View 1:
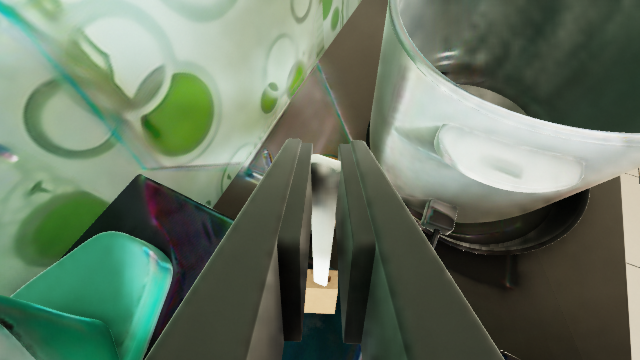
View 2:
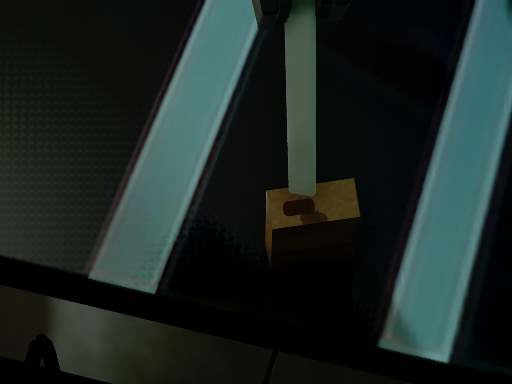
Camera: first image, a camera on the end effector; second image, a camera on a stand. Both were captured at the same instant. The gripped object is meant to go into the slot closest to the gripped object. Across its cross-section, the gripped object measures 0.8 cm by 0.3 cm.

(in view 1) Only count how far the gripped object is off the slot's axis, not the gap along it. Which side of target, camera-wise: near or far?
Near.
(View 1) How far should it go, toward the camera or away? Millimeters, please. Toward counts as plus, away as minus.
-4.1 mm
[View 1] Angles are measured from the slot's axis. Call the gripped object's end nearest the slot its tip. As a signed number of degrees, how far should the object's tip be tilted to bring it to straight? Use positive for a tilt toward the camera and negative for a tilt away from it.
+15°
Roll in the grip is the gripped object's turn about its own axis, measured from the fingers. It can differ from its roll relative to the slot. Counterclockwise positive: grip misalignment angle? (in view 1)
-21°
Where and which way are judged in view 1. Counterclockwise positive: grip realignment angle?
+21°
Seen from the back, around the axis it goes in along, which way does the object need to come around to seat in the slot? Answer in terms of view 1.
Counterclockwise
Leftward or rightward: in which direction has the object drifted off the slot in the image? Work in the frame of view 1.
Leftward
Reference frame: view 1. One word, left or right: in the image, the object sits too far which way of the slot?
left
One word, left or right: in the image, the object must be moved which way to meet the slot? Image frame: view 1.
right
